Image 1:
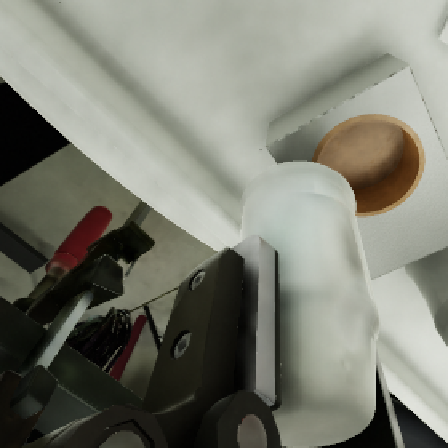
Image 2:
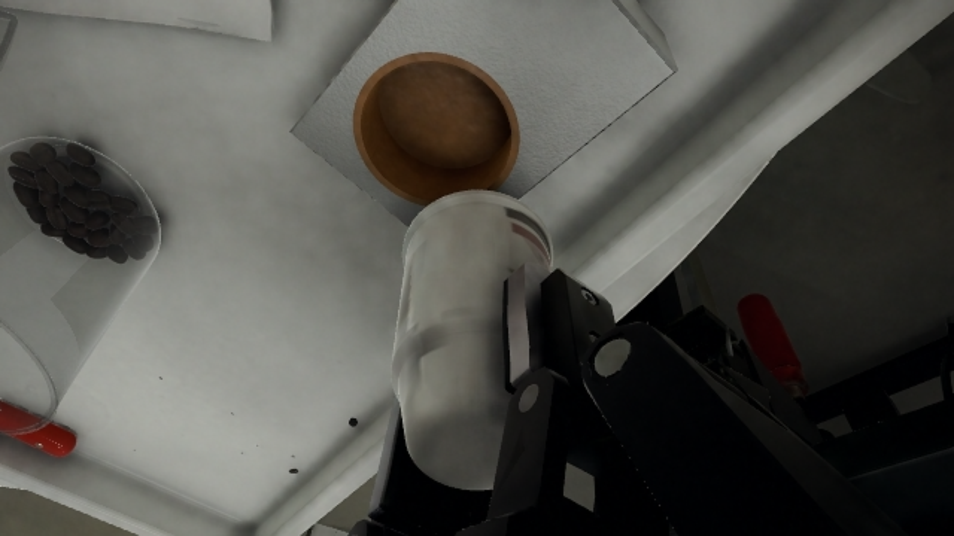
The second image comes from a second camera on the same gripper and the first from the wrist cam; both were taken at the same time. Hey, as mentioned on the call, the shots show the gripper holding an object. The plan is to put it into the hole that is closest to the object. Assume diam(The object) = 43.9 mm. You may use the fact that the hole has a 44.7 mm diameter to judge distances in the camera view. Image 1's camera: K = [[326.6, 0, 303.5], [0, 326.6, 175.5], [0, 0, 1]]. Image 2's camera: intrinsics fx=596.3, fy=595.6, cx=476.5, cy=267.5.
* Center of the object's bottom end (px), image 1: (298, 207)
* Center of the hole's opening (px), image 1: (367, 169)
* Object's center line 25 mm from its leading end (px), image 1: (301, 258)
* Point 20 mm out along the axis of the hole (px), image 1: (378, 193)
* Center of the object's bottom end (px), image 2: (477, 254)
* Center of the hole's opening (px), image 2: (435, 137)
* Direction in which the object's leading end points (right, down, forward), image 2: [0.00, -0.58, 0.81]
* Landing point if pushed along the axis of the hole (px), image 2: (485, 218)
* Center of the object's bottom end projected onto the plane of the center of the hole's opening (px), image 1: (297, 183)
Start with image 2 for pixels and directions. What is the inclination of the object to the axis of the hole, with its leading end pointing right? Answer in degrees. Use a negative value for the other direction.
-6
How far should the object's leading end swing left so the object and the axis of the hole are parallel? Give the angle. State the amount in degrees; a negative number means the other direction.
-6
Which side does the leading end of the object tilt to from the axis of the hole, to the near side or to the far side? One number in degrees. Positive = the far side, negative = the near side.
5
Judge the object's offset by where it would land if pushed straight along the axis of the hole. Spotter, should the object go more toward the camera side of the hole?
Yes
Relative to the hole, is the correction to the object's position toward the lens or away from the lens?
Toward the lens
